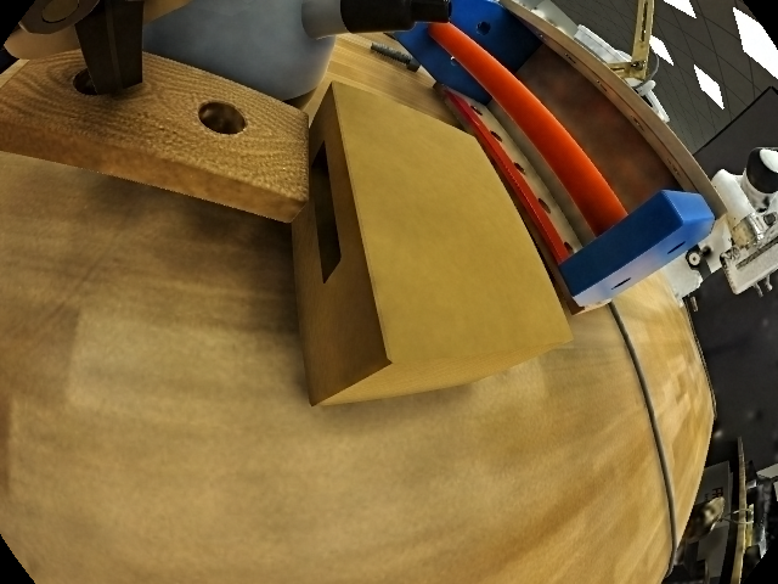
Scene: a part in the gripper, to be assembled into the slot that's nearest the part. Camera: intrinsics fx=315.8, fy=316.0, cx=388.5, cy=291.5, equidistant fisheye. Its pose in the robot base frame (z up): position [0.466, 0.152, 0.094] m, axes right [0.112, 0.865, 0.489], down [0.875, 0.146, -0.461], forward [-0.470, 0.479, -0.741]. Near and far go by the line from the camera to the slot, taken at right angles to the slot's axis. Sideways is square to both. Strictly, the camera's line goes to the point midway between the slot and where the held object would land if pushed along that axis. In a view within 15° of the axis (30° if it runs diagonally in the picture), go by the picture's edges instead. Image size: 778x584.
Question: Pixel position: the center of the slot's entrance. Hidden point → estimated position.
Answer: (322, 203)

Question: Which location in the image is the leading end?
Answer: (300, 162)

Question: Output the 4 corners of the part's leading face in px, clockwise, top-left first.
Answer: (310, 113), (311, 202), (291, 225), (294, 135)

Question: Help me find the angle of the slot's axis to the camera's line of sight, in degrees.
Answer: 71.9 deg

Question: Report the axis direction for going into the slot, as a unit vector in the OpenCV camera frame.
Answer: [0.85, 0.05, 0.53]

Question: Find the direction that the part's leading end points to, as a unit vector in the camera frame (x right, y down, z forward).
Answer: [0.73, 0.16, 0.66]

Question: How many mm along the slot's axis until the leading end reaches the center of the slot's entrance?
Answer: 4.3 mm

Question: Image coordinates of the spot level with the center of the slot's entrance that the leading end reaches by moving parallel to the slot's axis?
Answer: (314, 165)

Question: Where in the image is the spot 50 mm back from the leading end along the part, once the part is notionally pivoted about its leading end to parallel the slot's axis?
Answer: (132, 141)

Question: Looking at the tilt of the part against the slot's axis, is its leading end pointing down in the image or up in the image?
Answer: down

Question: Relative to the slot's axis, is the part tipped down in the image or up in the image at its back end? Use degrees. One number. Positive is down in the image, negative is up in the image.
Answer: -9.8

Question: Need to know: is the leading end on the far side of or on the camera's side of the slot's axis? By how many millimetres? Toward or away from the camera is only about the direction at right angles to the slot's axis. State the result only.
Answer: far side, 15.7 mm

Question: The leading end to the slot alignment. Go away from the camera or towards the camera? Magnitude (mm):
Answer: towards, 15.7 mm

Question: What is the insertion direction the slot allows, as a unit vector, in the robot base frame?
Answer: [-0.11, 0.99, 0.00]

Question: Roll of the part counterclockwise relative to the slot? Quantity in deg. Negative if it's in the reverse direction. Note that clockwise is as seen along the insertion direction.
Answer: -2.0

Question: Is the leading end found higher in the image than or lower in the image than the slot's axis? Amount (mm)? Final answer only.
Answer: higher, 9.8 mm

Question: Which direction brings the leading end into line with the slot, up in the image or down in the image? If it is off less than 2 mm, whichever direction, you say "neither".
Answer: down

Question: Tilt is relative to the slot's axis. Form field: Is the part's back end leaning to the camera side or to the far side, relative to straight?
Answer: The back end leans 7.1° to the camera side.

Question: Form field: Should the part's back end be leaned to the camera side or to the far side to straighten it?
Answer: The back end should be leaned 7.1° to the far side.

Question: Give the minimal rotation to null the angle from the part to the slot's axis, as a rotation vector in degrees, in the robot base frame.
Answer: [12, 1, 1]

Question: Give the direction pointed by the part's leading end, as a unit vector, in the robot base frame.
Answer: [-0.09, 0.97, -0.21]

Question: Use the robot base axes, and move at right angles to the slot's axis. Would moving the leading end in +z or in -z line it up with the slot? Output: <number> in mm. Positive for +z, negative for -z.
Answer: +2.9
